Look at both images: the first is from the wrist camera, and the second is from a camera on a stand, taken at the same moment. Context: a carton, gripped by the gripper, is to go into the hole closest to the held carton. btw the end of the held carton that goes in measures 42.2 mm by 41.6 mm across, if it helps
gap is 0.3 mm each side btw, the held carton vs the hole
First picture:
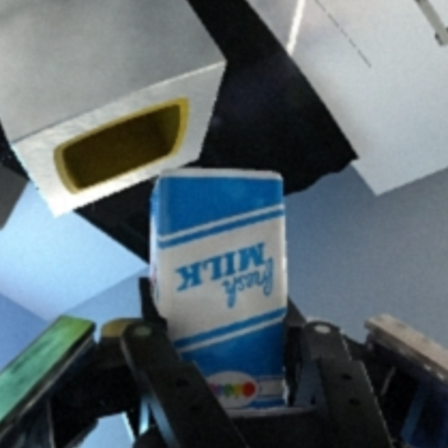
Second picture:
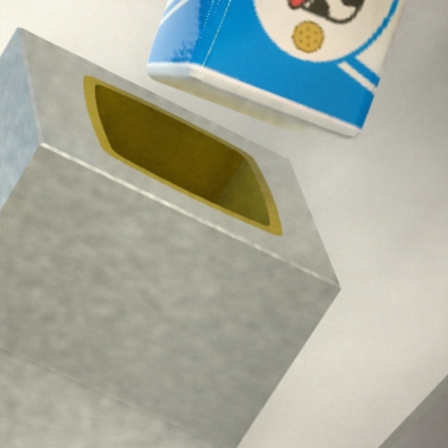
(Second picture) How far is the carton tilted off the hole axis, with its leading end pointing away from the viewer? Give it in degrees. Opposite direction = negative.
-20

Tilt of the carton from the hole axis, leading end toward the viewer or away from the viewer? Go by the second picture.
Toward

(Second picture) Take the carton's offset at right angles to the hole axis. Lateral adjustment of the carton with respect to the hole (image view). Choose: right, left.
Left

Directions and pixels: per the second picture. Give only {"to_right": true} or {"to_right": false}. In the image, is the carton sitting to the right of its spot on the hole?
{"to_right": true}

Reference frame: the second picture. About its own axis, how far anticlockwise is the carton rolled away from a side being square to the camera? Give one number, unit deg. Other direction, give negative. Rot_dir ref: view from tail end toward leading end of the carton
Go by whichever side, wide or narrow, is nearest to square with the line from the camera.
17

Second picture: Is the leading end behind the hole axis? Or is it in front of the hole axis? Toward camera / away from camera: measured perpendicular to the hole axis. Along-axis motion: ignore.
In front

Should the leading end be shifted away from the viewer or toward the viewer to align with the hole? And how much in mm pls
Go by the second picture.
Away, 21.1 mm

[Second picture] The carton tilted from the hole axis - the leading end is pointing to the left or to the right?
Right

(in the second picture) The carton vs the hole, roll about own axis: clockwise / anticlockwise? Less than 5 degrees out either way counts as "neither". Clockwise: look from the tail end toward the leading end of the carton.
neither
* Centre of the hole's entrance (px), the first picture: (123, 150)
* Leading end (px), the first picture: (210, 183)
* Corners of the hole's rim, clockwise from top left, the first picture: (56, 148), (184, 99), (175, 153), (74, 193)
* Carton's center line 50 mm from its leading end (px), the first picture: (213, 331)
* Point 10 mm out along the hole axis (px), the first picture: (135, 174)
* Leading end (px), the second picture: (247, 108)
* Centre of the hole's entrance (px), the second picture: (181, 153)
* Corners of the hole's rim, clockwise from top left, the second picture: (89, 77), (248, 154), (277, 234), (108, 152)
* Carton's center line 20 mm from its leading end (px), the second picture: (278, 20)
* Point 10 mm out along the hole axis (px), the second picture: (204, 117)
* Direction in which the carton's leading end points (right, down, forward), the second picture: [-0.33, 0.94, -0.01]
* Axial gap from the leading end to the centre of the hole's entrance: 22.8 mm
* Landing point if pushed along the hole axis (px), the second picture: (193, 195)
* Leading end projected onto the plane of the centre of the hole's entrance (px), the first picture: (182, 128)
